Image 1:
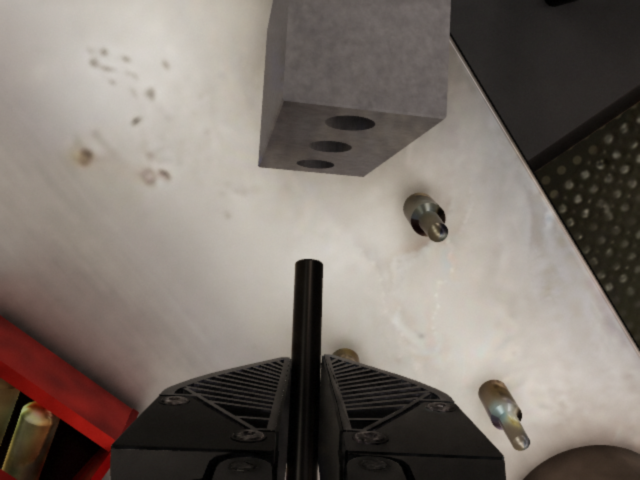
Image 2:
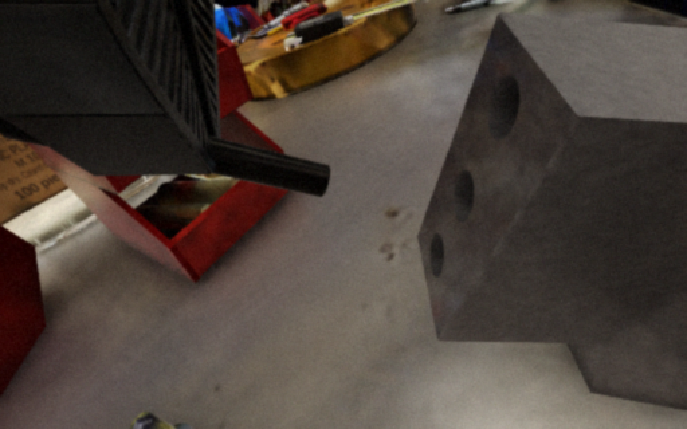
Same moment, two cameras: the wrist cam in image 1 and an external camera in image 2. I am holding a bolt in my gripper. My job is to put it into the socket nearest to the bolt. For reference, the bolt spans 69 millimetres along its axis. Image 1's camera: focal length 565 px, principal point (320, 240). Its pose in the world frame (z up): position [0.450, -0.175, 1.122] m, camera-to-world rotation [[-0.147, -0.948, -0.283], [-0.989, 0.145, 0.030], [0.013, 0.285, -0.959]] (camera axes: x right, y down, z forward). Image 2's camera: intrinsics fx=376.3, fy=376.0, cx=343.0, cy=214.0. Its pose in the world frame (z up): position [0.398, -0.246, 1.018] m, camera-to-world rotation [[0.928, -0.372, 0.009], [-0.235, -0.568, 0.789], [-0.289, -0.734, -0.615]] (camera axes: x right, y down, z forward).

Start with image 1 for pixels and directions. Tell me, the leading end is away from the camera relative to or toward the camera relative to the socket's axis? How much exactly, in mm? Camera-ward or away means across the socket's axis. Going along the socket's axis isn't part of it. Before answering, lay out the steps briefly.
Image 1: leading end at (309, 262), socket at (330, 146)
Image 2: leading end at (326, 181), socket at (463, 196)
Let g be the gap along the axis, d the offset away from image 1's camera, and s the offset to the right in image 1
s ≈ -4.2 mm
In image 1 it looks 33.2 mm out along the axis: 0.97 g + 0.25 d = 33.2
In image 2 it looks -2.1 mm across the axis (down is positive): 0.83 d + 0.56 s = -2.1
Solving: g = 34.1 mm, d = 0.3 mm
So: Away, 0.3 mm
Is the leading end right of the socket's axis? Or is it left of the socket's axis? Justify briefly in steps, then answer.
Leading end at (309, 262), socket at (330, 146)
Gap along the axis ≈ 34.2 mm
Pushed straight in, it lands at (315, 146)
Its miss has a component of 14.2 px left
Scale that way ≈ 3.41 px/mm
Offset = 14.2 / 3.41 = 4.2 mm
So: Left
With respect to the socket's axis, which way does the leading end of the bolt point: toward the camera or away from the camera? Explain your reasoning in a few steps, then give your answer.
If it were straight, the bolt would be seen about 87° from end-on
It's seen about 74° from end-on
Its back end leans 87 - 74 = 13° toward the camera, so its leading end points away from the camera
So: Away
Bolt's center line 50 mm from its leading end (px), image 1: (302, 446)
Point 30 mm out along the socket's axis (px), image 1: (324, 248)
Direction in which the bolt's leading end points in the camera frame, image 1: [0.03, -0.95, 0.31]
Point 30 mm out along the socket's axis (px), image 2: (343, 190)
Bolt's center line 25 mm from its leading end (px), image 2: (224, 158)
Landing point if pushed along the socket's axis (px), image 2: (458, 187)
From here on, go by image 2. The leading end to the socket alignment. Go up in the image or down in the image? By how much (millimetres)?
Down, 2.0 mm
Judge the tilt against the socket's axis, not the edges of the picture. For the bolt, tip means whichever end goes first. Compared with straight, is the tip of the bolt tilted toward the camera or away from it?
The tip is tilted 9° away from the camera.
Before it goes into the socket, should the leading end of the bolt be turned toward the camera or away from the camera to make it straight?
toward
